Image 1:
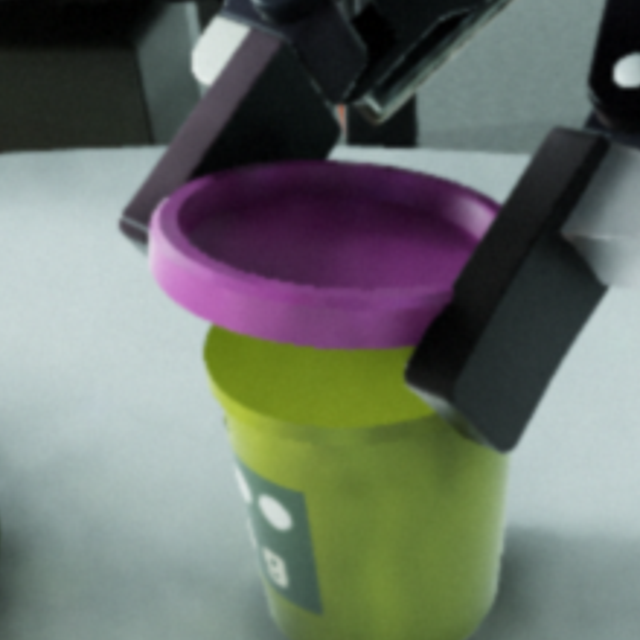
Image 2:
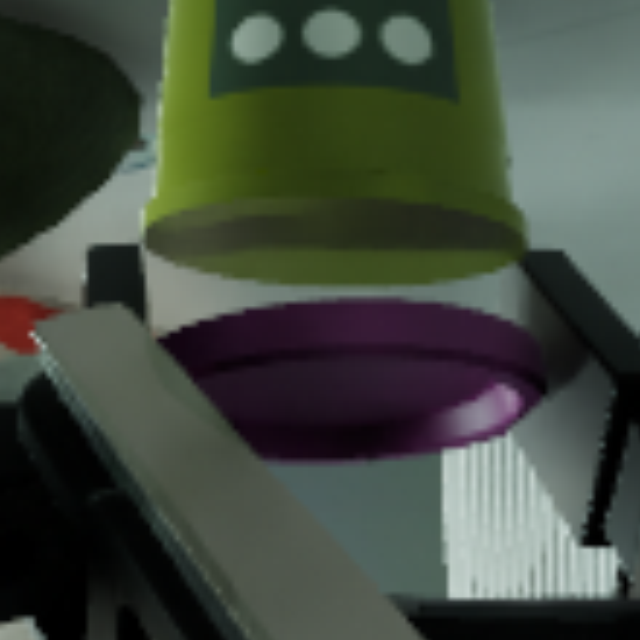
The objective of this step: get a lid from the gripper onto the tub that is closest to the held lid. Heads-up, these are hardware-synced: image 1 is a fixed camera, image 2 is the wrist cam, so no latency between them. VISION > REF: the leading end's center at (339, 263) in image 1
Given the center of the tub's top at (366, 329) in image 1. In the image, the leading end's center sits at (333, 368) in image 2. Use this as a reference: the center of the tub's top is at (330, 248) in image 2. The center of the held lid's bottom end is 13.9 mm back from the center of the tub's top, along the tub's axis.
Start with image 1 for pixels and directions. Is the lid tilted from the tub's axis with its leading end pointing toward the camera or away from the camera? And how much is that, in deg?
toward, 4.5°
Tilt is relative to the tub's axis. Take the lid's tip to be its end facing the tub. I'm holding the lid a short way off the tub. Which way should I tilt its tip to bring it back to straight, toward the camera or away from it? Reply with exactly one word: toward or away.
away
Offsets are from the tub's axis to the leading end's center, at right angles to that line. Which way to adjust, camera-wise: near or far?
Far.
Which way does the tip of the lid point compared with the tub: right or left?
Left
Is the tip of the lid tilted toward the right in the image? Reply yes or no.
no
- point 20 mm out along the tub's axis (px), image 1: (353, 204)
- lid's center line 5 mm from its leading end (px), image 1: (341, 229)
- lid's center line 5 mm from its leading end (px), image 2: (335, 407)
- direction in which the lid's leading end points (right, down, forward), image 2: [0.00, -0.93, 0.37]
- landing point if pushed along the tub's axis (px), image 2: (336, 259)
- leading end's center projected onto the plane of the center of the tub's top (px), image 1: (348, 350)
